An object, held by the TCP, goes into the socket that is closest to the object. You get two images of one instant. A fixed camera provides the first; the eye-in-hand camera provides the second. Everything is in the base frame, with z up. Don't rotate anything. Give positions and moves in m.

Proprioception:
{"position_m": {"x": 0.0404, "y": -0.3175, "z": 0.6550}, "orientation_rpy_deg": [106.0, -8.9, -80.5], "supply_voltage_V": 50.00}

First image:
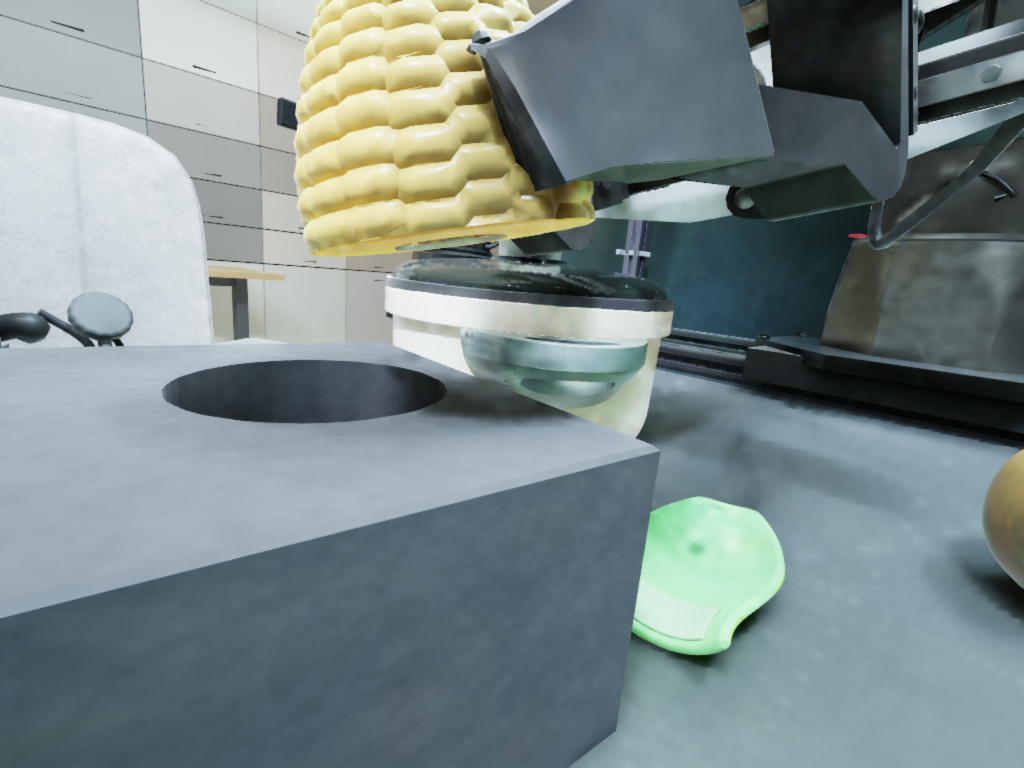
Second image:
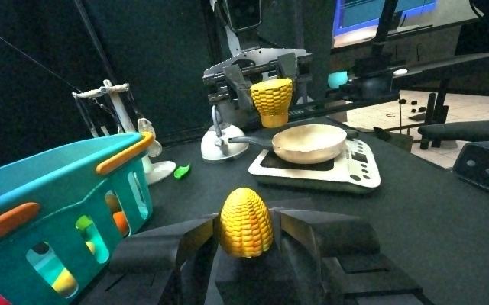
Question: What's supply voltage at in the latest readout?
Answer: 50.00 V
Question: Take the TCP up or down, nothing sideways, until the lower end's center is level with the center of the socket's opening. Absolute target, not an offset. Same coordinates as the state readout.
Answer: {"x": 0.0404, "y": -0.3175, "z": 0.6311}
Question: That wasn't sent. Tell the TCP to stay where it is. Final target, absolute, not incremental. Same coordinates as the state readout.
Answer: {"x": 0.0404, "y": -0.3175, "z": 0.6550}
